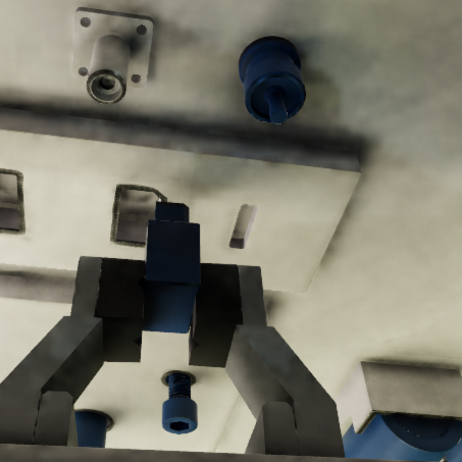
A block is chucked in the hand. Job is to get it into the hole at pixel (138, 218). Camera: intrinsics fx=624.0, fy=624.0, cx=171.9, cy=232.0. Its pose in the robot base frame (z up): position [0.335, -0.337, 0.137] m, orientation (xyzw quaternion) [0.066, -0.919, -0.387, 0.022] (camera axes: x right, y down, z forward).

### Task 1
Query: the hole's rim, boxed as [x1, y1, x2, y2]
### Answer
[116, 188, 161, 243]
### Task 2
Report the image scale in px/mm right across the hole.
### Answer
3.7
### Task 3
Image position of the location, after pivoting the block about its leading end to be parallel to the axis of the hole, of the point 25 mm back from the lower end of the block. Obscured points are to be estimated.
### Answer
(168, 304)
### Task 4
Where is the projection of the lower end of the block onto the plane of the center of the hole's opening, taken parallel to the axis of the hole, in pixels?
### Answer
(170, 190)
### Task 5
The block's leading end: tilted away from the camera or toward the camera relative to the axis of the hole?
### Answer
Toward
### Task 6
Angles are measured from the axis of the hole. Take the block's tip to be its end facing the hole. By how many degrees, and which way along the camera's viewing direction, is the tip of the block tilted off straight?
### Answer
6° toward the camera
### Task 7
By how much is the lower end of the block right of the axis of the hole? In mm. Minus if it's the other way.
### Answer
8.1
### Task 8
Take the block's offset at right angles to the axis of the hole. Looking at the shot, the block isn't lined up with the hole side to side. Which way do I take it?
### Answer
Left
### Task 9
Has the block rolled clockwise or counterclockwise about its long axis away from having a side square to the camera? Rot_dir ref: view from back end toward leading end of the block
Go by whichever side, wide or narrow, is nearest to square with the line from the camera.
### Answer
Clockwise
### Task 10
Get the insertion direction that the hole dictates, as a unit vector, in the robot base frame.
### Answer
[0.00, 0.00, -1.00]
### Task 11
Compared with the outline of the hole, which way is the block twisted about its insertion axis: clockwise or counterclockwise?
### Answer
It's twisted counterclockwise.
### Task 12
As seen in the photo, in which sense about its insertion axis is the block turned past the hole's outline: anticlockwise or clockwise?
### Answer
anticlockwise
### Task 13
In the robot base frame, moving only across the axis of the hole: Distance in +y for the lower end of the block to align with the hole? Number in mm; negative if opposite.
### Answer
11.2
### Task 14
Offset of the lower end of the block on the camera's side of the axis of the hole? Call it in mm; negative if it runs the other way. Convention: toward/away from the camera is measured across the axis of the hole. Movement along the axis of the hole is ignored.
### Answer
10.6
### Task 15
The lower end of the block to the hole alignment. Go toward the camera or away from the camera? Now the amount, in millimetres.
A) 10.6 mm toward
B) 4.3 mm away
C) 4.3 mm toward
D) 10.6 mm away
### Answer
D
